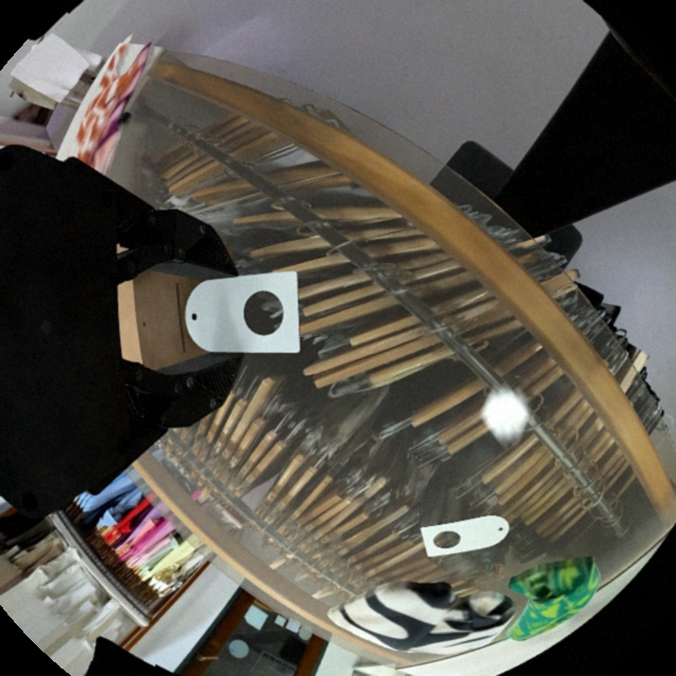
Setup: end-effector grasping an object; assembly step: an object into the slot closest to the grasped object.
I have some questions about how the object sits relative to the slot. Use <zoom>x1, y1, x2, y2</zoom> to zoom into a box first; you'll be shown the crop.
<zoom>150, 220, 320, 390</zoom>
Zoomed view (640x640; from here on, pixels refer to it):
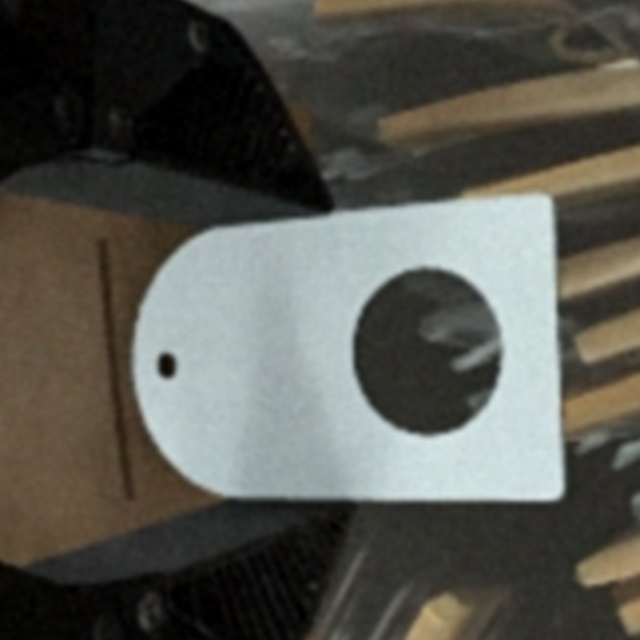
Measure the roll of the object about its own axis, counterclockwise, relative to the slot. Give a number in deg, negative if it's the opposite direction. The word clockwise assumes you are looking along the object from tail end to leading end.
-3.8
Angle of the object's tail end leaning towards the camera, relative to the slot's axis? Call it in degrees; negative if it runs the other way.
-5.1
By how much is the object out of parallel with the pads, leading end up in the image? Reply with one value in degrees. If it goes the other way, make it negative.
0.9
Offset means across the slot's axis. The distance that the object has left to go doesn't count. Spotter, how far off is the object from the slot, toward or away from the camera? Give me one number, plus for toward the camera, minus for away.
-5 mm
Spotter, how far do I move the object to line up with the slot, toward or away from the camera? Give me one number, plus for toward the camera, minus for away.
+5 mm
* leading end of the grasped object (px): (135, 367)
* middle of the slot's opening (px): (113, 369)
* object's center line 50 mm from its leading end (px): (351, 355)
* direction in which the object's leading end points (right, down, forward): [-0.98, 0.01, 0.20]
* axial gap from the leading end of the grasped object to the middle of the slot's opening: 1 mm
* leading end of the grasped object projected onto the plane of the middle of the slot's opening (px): (130, 367)
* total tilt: 5.1°
